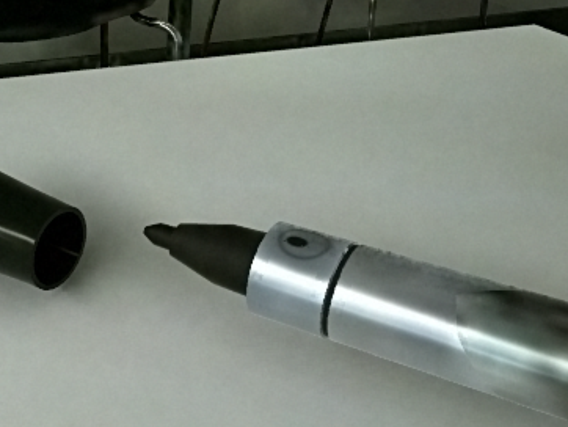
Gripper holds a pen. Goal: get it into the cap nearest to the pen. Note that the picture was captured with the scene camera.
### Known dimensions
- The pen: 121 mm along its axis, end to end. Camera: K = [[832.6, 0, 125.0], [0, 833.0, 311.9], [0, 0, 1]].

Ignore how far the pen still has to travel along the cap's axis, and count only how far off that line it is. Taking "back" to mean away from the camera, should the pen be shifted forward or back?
forward
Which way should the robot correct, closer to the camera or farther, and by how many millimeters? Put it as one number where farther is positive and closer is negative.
-5.3 mm
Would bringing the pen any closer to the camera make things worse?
No
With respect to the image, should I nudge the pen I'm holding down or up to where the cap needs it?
down
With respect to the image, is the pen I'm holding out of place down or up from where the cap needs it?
up
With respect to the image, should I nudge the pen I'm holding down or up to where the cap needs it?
down
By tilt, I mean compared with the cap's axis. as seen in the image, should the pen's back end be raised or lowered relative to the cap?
it should be lowered.
